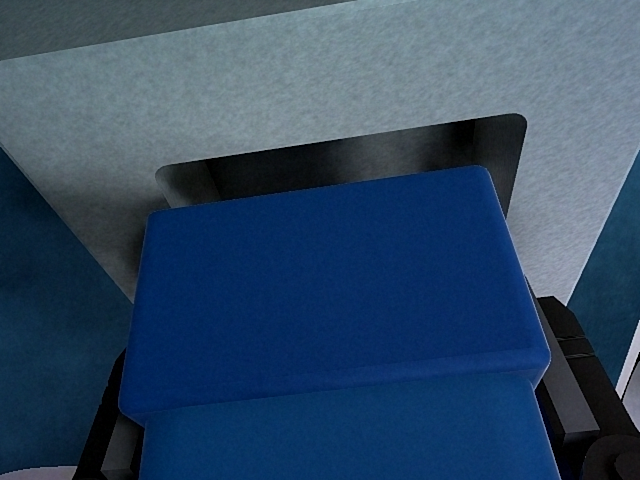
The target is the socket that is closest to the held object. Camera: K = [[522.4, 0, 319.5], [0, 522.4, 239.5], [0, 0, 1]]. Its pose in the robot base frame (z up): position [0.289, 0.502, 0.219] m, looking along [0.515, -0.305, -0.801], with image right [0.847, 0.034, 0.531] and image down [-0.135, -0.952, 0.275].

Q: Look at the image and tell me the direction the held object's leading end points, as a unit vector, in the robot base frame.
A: [0.35, 0.60, -0.72]
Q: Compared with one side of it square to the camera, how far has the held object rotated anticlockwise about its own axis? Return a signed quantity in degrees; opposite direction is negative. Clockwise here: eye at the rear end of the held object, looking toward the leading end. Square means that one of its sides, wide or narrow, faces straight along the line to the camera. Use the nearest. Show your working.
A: Across its leading end, its midline runs from (197, 294) to (473, 259)
Square to the camera, that would run from (195, 290) to (471, 264)
So it's rolled about 4° anticlockwise
Answer: 4
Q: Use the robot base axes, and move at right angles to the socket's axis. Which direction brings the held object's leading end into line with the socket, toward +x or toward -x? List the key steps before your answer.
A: Move to the right ≈ 5.1 mm, along [0.84, 0.15, 0.53]
Move away from the viewer ≈ -5.9 mm, along [0.41, -0.81, -0.42]
x: 5.1 × 0.84 + -5.9 × 0.41 = 1.9 mm
Answer: +x
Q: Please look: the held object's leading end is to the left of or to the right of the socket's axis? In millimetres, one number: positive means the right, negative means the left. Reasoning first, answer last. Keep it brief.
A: Leading end at (332, 277), socket at (352, 251)
Gap along the axis ≈ 2.6 mm
Pushed straight in, it lands at (331, 268)
Its miss has a component of 21.8 px to the left
Scale that way ≈ 4.31 px/mm
Offset = 21.8 / 4.31 = 5.1 mm
Answer: -5.1
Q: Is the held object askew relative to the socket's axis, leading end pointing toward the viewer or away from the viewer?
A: Toward
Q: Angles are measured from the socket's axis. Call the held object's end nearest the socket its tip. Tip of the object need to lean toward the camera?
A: No
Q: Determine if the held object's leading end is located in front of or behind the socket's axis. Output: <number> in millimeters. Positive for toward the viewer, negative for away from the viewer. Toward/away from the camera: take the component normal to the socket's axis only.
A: -5.9
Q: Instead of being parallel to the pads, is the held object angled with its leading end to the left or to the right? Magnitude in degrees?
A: Left, 1°
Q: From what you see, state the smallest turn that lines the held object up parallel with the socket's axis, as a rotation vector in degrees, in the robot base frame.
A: [-2, 0, -1]
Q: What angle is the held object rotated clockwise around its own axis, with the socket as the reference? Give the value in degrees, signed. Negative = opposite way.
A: 0
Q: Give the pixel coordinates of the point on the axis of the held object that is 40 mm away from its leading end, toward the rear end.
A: (349, 457)
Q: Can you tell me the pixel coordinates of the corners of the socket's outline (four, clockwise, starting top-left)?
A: (148, 167), (530, 110), (486, 306), (243, 337)
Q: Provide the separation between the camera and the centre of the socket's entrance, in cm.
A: 11.9 cm
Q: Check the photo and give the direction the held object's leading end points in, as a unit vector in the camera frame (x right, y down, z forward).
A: [-0.06, -0.81, 0.58]
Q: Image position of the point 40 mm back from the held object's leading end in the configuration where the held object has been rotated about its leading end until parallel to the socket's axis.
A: (349, 455)
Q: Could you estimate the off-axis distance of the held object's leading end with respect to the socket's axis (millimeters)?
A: 7.8 mm
